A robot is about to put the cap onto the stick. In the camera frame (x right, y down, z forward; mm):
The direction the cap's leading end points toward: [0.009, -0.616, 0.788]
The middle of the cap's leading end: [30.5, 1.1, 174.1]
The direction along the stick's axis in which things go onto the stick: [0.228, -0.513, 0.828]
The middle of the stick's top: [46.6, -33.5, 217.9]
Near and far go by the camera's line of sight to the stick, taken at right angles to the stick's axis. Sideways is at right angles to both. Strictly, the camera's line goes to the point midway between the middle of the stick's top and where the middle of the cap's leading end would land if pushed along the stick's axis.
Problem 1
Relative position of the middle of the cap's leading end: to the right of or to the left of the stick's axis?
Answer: left
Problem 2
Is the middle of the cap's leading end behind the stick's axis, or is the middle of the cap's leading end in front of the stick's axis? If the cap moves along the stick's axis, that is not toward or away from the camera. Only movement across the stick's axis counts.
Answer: behind
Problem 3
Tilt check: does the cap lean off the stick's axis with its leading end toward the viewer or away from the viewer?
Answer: toward
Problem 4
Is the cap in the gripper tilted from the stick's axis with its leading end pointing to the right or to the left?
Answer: left
